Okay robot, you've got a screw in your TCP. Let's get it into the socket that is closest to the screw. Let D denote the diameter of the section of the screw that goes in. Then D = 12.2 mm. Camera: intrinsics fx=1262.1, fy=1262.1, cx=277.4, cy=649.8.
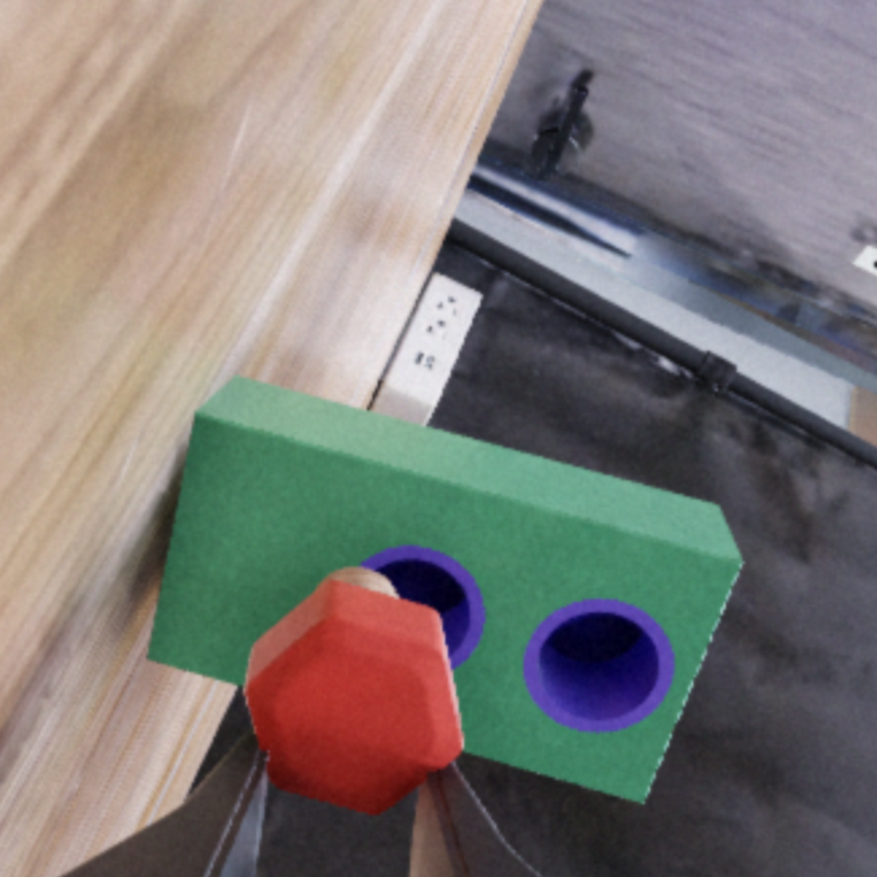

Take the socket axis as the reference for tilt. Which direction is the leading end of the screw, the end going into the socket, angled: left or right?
left
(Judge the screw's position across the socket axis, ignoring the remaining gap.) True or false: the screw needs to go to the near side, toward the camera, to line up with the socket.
False
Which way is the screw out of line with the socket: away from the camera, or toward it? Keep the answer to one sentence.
It is out of line toward the camera.
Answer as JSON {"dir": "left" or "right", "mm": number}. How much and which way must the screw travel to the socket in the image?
{"dir": "right", "mm": 7.9}
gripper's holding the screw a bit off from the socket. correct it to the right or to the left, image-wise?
to the right
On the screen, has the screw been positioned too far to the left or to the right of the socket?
It has been positioned too far to the left.
